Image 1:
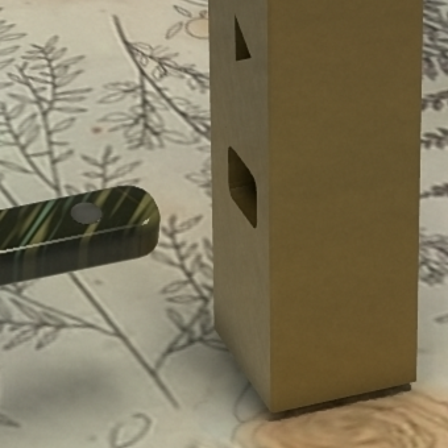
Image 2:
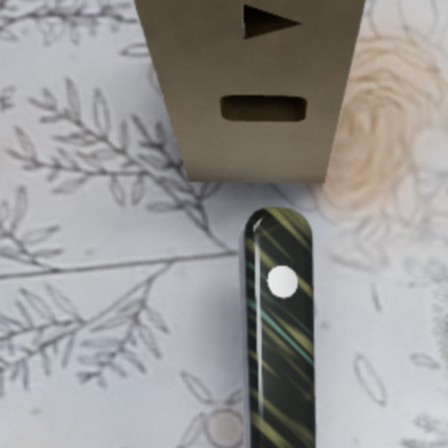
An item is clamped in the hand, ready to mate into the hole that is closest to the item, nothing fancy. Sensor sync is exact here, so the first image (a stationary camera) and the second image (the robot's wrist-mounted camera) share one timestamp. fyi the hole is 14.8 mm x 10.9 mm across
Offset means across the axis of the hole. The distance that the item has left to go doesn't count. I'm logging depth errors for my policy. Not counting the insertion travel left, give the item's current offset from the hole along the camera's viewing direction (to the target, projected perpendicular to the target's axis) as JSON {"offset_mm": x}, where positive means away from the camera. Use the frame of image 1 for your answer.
{"offset_mm": -1}
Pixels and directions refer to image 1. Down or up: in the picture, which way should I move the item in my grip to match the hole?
up
